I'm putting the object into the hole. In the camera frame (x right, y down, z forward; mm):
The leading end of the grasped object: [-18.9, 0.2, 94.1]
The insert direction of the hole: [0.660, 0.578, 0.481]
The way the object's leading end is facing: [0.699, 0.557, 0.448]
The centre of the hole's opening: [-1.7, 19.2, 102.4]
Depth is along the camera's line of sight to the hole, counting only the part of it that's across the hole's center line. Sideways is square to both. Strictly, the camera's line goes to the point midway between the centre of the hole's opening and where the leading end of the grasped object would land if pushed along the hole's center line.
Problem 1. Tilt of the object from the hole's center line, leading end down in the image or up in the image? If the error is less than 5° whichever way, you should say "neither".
neither
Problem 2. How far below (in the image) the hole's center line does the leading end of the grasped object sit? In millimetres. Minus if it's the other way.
-3.7
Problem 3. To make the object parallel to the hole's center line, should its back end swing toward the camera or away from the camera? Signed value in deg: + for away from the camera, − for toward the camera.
-2
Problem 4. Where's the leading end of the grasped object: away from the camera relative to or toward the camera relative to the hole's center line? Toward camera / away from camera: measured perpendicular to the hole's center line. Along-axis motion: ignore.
Away
